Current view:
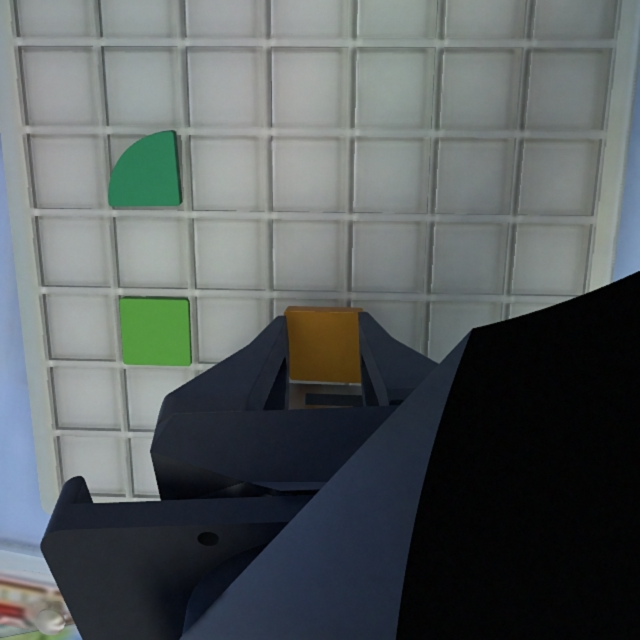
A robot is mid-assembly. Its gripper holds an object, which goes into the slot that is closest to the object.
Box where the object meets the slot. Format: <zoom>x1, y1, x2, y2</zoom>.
<zoom>220, 250, 440, 470</zoom>
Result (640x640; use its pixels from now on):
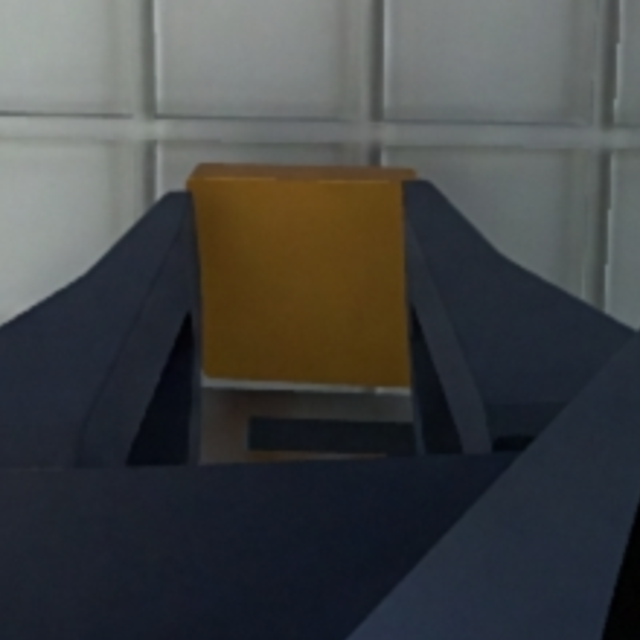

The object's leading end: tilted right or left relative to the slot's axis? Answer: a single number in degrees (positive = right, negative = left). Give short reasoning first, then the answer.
Leading end at x=314, y=375
20 mm back along its center line: x=303, y=220
If it were straight, that would be at x=315, y=225
The difference has a component of 12.4 px left
At about 8.84 px/mm, that's 12.4 / 8.84 = 1.4 mm
Its rear end leans asin(1.4 / 20) = 4° that way, so its leading end points right
So: 4

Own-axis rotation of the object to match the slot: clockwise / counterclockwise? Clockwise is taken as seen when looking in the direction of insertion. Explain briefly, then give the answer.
Across its leading end, its midline runs from x=207, y=369 to x=424, y=380
Matched to the slot, that would run from x=204, y=377 to x=425, y=372
So it's rolled about 8° clockwise
So: counterclockwise

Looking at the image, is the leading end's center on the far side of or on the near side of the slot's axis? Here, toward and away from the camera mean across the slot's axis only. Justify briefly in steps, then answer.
Leading end at x=314, y=375, slot at x=367, y=437
Gap along the axis ≈ 2.1 mm
Pushed straight in, it lands at x=314, y=390
Its miss has a component of 46.4 px to the far side
Scale that way ≈ 4.81 px/mm
Offset = 46.4 / 4.81 = 9.6 mm
So: far side

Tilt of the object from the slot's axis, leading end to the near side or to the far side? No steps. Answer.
near side

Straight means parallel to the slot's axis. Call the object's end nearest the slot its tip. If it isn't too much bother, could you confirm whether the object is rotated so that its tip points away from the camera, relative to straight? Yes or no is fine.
No

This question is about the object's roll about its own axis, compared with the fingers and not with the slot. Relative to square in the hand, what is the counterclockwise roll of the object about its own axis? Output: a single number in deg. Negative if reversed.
-12
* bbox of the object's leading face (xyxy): [202, 360, 427, 390]
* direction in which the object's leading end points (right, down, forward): [0.07, 0.91, 0.41]
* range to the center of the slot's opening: 22.5 cm
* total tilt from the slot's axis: 5°
